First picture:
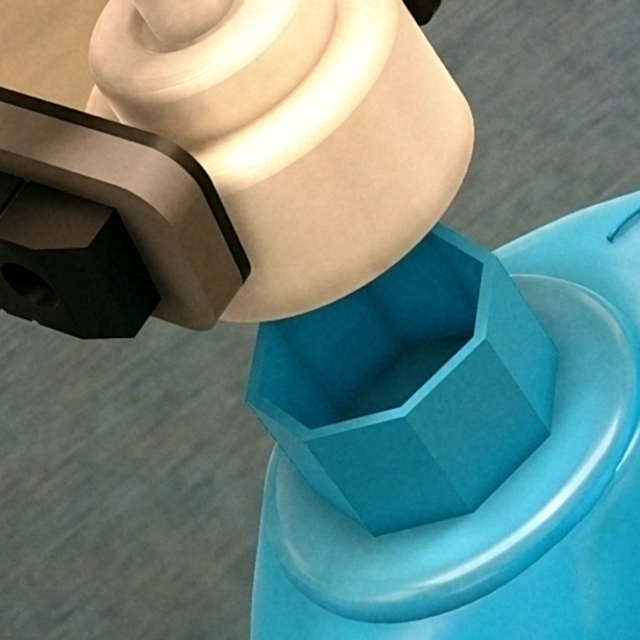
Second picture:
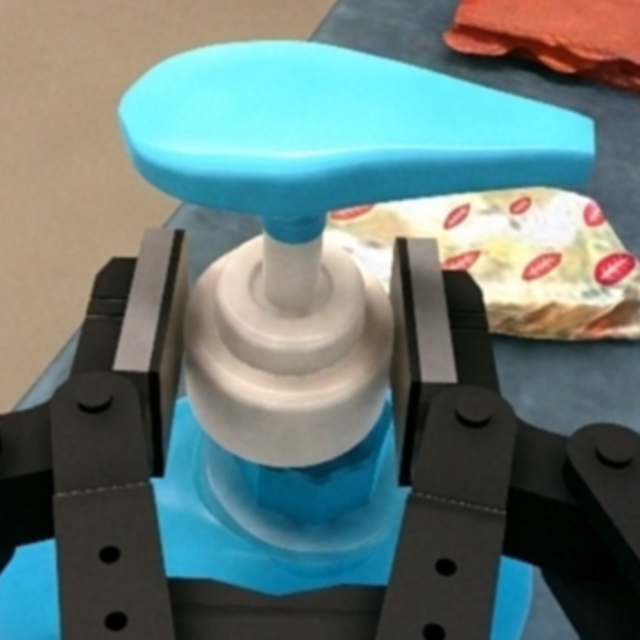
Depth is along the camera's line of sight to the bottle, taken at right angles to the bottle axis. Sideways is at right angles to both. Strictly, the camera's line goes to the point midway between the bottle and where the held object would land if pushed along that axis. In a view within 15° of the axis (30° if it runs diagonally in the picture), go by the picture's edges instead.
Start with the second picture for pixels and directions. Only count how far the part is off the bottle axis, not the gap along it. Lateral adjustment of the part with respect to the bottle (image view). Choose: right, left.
Right
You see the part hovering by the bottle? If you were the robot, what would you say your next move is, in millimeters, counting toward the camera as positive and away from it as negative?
-2.4 mm
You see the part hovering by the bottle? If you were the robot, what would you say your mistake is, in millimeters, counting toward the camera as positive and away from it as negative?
+2.4 mm
